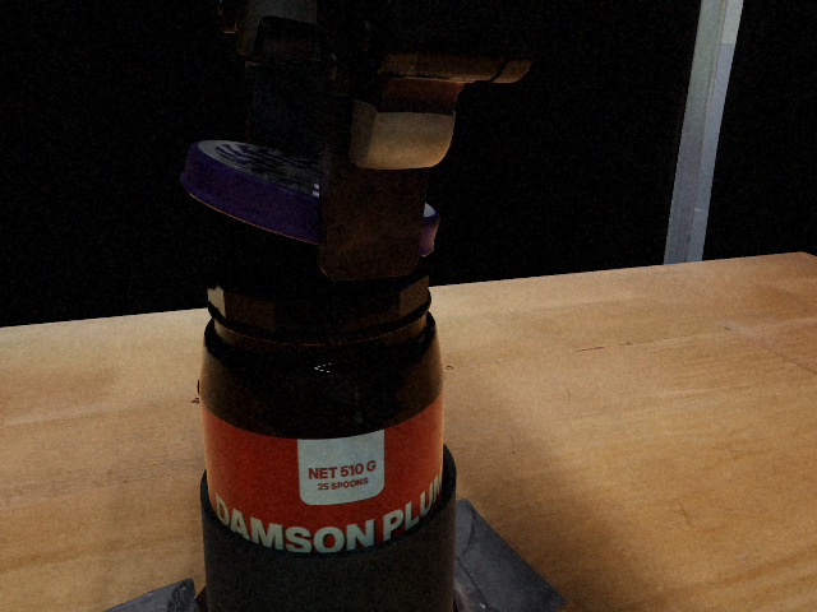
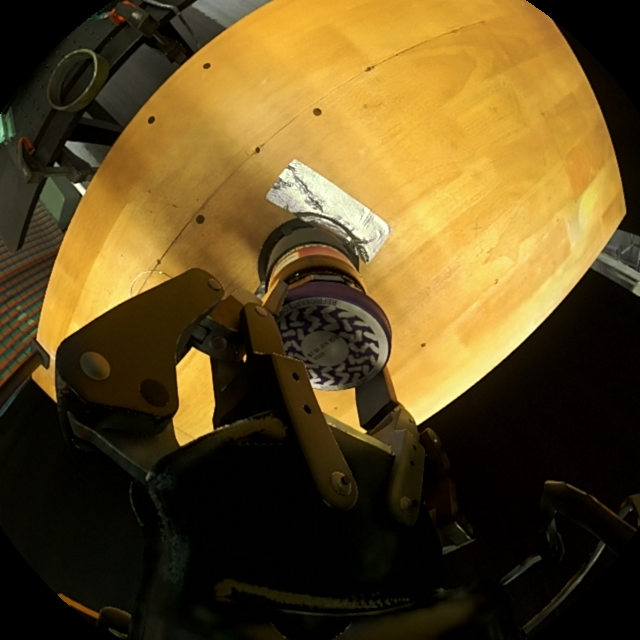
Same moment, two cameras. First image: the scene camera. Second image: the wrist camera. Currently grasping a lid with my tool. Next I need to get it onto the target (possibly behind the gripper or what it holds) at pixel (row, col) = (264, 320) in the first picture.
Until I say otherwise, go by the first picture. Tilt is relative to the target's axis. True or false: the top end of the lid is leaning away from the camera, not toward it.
True
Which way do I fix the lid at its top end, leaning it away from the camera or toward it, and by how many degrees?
Toward the camera, 2°
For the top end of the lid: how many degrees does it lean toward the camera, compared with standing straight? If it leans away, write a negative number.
-2°
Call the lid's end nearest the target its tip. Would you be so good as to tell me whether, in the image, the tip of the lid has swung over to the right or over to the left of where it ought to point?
It has swung 16° over to the left.
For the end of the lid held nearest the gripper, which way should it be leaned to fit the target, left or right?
left
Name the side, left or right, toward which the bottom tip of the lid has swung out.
left
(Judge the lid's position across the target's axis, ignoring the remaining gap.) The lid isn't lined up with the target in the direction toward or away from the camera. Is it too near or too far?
Too near
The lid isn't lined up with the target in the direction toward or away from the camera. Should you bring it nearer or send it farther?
Farther
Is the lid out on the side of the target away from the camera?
No
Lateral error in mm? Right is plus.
-1.9 mm
